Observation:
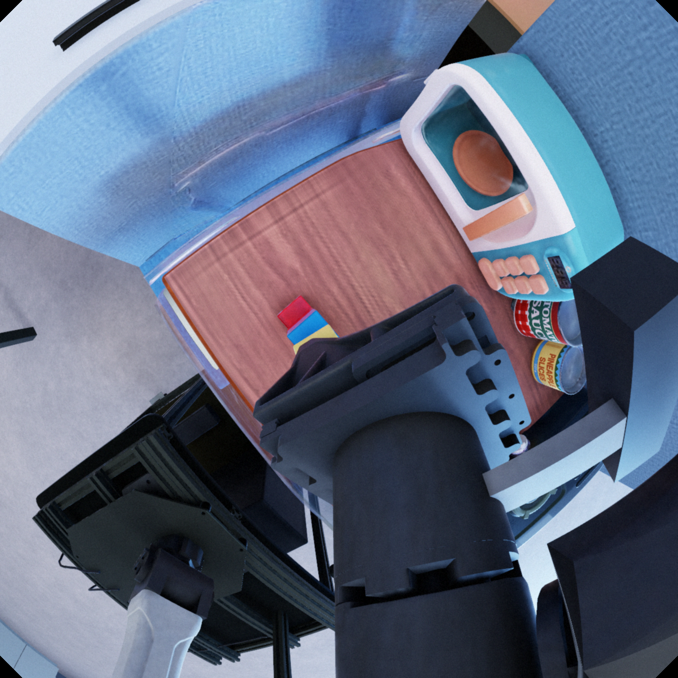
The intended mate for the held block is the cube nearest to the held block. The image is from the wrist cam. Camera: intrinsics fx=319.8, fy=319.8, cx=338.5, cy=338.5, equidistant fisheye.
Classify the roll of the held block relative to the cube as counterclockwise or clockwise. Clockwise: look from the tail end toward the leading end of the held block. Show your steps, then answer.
Across its leading end, its midline runs from [304, 362] to [338, 340]
Matched to the cube, that would run from [305, 364] to [337, 338]
So it's rolled about 8° clockwise
=> clockwise
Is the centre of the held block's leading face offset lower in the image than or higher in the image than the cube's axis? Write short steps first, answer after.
Leading end at [321, 351], cube at [314, 338]
Gap along the axis ≈ 10.7 mm
Pushed straight on, it lands at [319, 348]
Its miss has a component of 10.7 px down in the image
Scale that way ≈ 1.36 px/mm
Offset = 10.7 / 1.36 = 7.9 mm
=> lower
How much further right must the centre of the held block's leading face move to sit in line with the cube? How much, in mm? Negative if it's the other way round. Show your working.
Leading end at [321, 351], cube at [314, 338]
Gap along the axis ≈ 10.7 mm
Pushed straight on, it lands at [319, 348]
Its miss has a component of 5.4 px right
Scale that way ≈ 1.37 px/mm
Offset = 5.4 / 1.37 = 3.9 mm
=> -3.9
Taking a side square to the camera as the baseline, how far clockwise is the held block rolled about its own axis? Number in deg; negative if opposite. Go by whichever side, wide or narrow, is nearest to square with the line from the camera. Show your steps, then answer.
Across its leading end, its midline runs from [304, 362] to [338, 340]
Square to the camera, that would run from [303, 360] to [339, 341]
So it's rolled about 5° counterclockwise
=> -5
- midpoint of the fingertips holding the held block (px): [321, 357]
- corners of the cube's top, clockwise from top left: [286, 336], [316, 309], [342, 340], [312, 365]
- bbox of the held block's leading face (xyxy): [292, 323, 348, 377]
